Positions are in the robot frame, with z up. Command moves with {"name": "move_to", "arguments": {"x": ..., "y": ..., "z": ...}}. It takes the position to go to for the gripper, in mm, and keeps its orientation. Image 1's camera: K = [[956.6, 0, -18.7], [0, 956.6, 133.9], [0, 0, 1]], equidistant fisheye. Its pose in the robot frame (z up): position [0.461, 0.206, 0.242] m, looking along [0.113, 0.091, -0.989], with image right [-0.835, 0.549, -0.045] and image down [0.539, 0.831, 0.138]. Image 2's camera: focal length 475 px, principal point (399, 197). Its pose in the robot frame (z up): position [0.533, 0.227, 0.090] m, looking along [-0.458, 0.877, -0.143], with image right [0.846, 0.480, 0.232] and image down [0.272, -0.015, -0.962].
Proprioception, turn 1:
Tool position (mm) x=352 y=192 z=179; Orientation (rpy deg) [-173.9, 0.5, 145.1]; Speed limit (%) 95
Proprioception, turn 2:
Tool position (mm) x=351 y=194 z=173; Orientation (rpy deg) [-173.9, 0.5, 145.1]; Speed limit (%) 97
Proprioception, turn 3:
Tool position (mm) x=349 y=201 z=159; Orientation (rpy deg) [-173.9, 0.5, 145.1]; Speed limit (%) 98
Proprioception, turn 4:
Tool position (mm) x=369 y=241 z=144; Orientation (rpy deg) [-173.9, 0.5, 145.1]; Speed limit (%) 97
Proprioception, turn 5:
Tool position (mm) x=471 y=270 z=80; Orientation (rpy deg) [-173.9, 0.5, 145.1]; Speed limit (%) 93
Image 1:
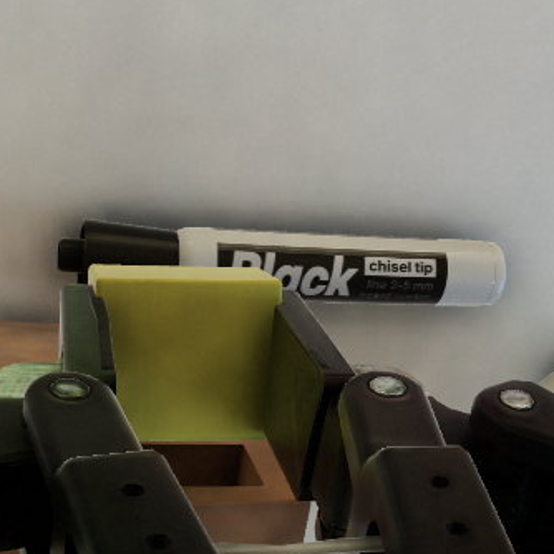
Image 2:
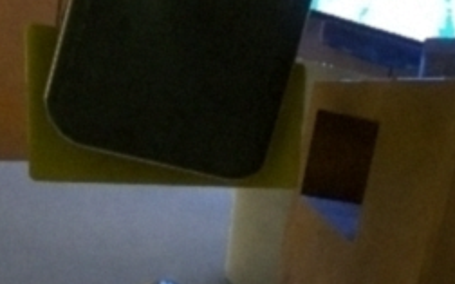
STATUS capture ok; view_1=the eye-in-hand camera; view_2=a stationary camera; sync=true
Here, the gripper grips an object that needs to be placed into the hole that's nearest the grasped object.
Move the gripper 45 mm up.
{"name": "move_to", "arguments": {"x": 471, "y": 270, "z": 125}}
